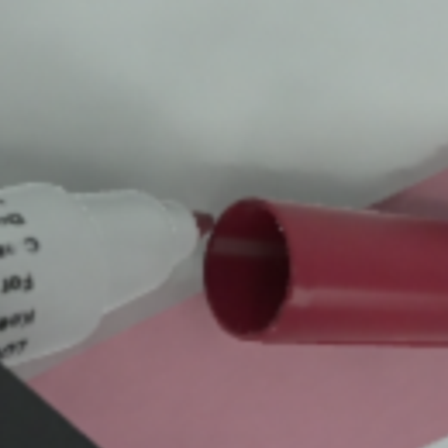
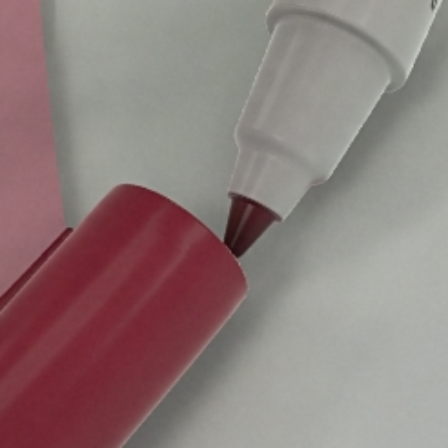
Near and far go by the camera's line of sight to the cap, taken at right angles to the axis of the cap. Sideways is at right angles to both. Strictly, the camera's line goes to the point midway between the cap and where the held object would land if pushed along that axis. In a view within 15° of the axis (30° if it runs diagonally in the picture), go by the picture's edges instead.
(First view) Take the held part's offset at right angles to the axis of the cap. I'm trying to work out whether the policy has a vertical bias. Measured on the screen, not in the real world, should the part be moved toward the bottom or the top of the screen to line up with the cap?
Bottom
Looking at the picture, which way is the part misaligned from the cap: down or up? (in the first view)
Up
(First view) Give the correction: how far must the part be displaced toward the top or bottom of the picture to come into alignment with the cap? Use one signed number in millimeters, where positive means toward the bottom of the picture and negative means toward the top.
+5.1 mm
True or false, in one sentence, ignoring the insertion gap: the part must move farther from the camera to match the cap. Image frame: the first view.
False, it must not move farther from the camera.
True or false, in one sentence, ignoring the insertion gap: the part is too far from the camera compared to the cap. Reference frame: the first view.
True, it is too far from the camera.
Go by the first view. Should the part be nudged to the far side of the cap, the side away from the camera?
No
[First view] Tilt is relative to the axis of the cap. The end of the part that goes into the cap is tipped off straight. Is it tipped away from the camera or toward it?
away
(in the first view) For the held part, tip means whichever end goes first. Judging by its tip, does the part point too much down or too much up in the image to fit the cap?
up
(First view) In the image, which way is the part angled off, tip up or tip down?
Tip up
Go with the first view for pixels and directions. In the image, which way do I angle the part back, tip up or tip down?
Tip down
